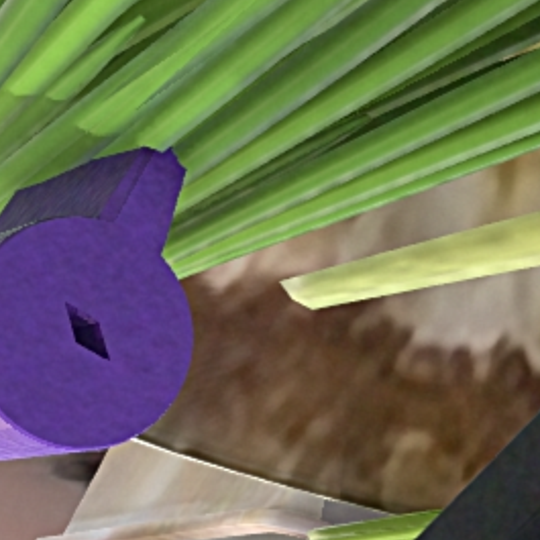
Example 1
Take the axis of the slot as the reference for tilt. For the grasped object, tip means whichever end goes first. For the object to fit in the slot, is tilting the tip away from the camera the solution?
No
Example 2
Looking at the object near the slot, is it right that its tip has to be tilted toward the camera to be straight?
Yes
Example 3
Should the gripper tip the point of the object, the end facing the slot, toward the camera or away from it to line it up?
Toward the camera
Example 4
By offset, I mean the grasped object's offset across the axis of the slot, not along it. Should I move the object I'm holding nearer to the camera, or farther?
I should move it nearer.
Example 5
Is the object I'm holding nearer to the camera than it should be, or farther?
It's farther than it should be.
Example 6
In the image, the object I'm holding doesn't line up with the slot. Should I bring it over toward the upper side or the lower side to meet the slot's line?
upper
